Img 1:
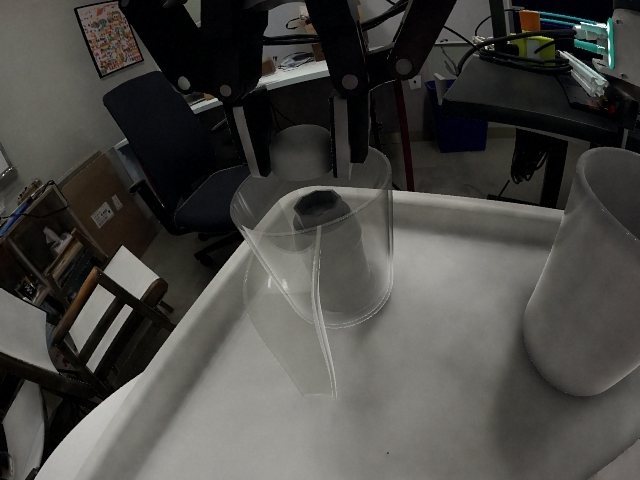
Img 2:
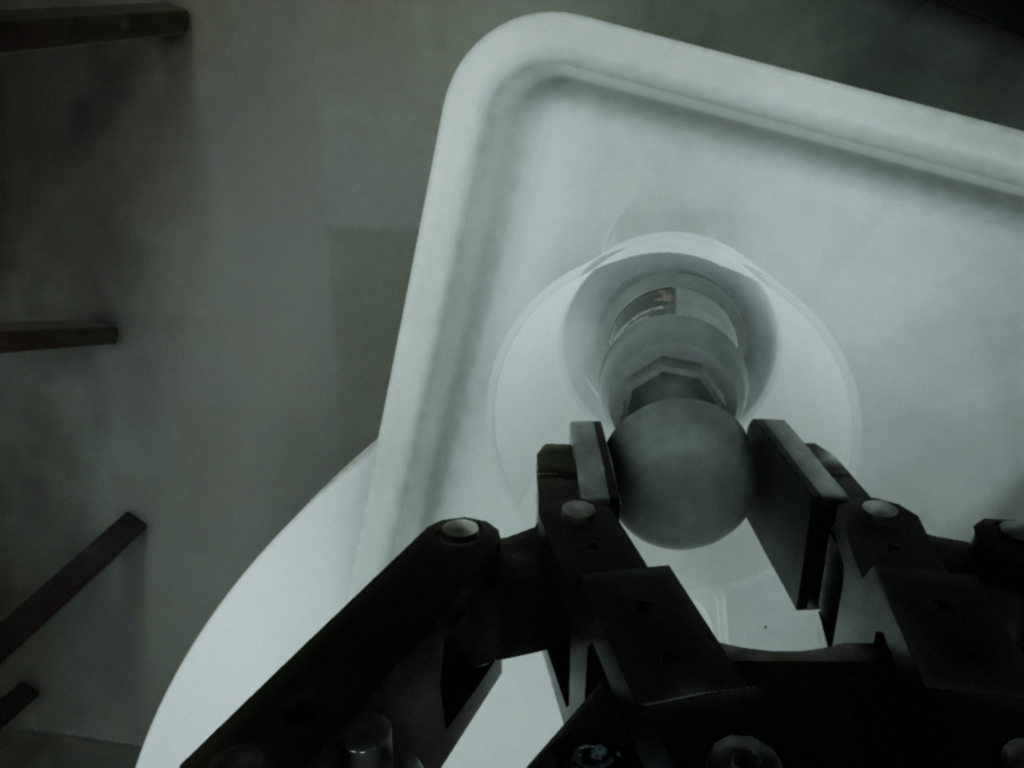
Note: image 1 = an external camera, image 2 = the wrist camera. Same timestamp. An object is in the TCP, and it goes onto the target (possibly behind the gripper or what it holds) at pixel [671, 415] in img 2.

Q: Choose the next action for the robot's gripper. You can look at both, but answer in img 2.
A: Tilt the object's rear end 10° left and 8° to the near side, pivoting on its leading end. Move the object 1.7 mm to the near side. Then slide it straight on.
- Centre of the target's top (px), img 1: (316, 202)
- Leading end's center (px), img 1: (304, 159)
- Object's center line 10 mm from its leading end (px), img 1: (300, 141)
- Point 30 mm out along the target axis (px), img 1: (299, 149)
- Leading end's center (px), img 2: (675, 465)
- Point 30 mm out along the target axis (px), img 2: (671, 466)
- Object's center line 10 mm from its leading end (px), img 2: (684, 491)
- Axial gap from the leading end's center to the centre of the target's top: 25.4 mm
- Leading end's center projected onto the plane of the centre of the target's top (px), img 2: (675, 422)
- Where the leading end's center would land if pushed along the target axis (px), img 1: (318, 204)
